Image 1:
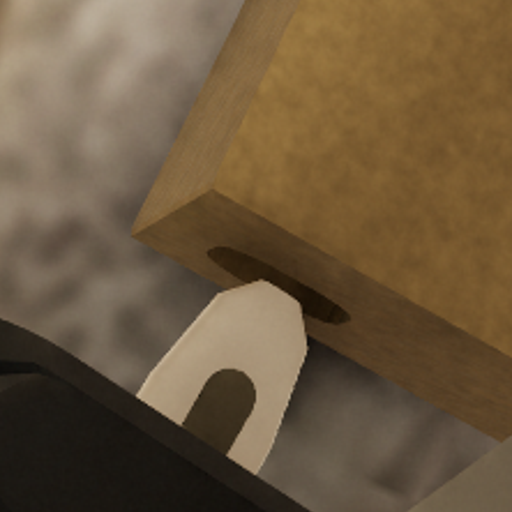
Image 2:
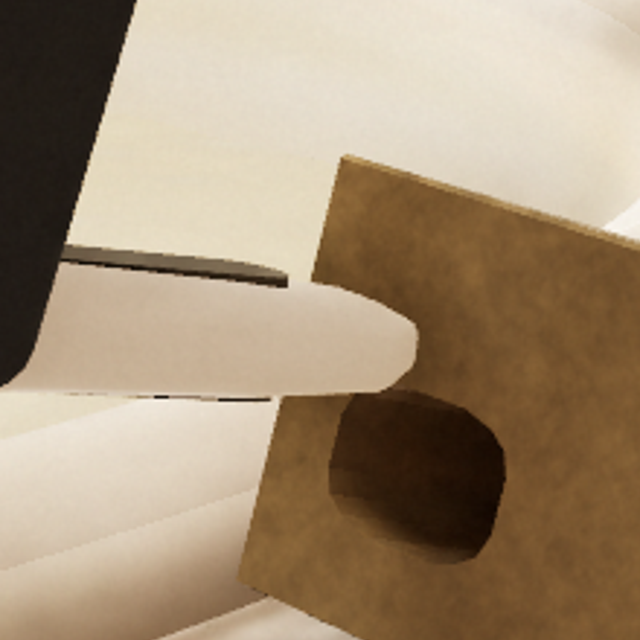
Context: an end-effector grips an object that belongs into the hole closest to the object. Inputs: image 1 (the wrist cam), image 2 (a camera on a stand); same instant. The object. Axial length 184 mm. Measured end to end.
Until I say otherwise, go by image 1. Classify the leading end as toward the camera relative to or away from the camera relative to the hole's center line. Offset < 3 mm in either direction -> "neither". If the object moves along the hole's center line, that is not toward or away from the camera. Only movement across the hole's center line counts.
toward

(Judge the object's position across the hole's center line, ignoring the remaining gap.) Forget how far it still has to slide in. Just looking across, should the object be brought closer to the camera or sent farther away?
farther away

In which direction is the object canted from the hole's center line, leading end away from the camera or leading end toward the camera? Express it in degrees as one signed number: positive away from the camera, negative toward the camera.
-6

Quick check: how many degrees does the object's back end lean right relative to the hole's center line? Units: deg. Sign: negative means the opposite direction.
-6

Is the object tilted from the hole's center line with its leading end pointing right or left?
right

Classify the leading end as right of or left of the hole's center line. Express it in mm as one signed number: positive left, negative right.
0

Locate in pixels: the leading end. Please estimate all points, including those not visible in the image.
(279, 292)

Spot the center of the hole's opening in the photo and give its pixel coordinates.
(278, 286)

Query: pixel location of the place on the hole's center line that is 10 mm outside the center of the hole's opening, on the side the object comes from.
(234, 383)

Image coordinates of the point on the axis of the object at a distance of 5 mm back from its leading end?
(251, 341)

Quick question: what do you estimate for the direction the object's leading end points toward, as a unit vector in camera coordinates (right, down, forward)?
[0.52, -0.81, 0.26]

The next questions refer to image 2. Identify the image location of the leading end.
(395, 341)

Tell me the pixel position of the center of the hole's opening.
(414, 473)

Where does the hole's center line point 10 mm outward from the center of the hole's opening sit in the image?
(277, 452)

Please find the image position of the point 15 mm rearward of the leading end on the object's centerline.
(158, 325)

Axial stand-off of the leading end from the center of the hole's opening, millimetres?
2 mm

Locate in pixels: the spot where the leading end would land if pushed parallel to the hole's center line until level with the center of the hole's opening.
(427, 348)

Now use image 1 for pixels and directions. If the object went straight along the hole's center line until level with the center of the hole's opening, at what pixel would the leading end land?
(290, 267)
